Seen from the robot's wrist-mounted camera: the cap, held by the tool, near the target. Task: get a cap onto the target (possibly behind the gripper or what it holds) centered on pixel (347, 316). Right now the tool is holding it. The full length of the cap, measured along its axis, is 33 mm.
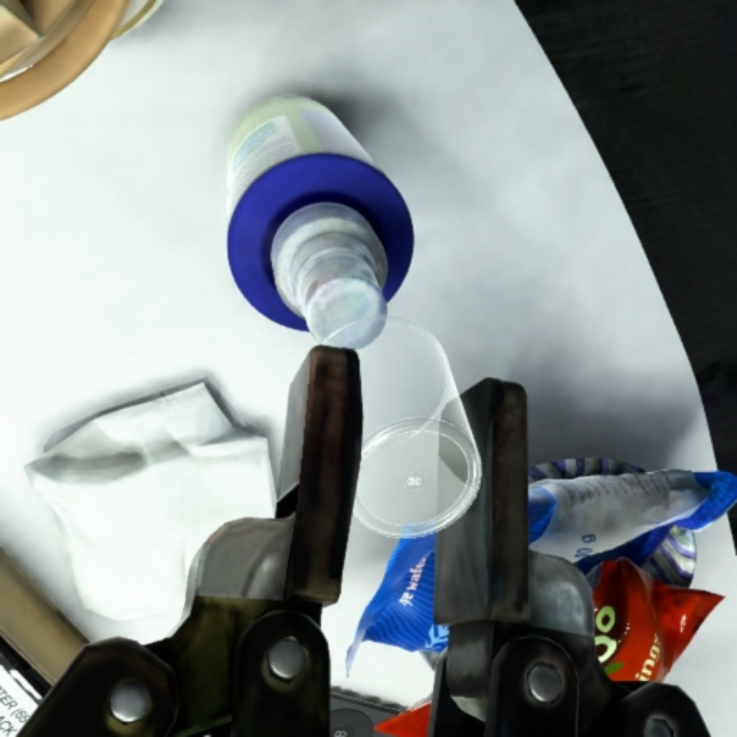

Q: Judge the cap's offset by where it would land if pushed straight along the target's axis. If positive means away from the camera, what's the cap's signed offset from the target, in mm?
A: +2.3 mm
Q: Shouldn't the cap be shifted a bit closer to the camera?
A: Yes
